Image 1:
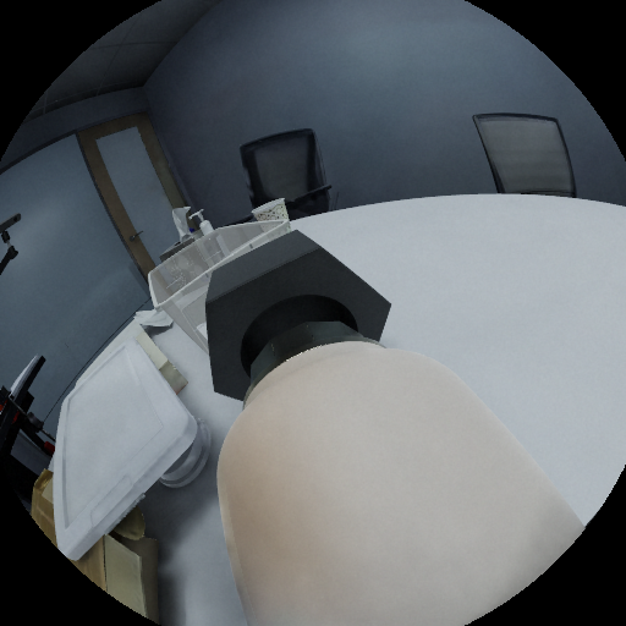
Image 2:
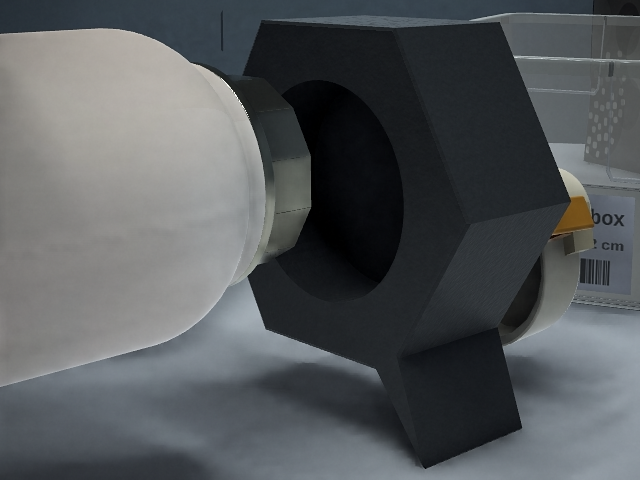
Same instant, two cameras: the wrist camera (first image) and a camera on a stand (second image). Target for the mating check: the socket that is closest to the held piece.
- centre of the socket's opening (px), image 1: (302, 351)
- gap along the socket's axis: 31 mm
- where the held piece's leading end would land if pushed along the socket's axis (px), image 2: (324, 157)
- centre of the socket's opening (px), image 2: (323, 192)
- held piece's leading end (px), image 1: (311, 373)
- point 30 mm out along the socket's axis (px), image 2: (251, 205)
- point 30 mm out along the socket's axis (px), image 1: (317, 386)
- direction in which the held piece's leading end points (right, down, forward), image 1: [-0.30, -0.48, 0.82]
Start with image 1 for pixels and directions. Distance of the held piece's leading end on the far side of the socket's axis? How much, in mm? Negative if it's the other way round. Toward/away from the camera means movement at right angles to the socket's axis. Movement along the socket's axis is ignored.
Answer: -12
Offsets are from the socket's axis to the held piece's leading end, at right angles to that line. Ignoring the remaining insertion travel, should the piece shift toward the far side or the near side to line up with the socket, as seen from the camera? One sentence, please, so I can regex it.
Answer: It should shift toward the far side.
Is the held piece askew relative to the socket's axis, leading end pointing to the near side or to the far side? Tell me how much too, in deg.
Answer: 0°
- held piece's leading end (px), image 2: (249, 168)
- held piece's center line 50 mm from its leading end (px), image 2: (110, 191)
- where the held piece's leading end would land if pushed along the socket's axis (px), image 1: (295, 336)
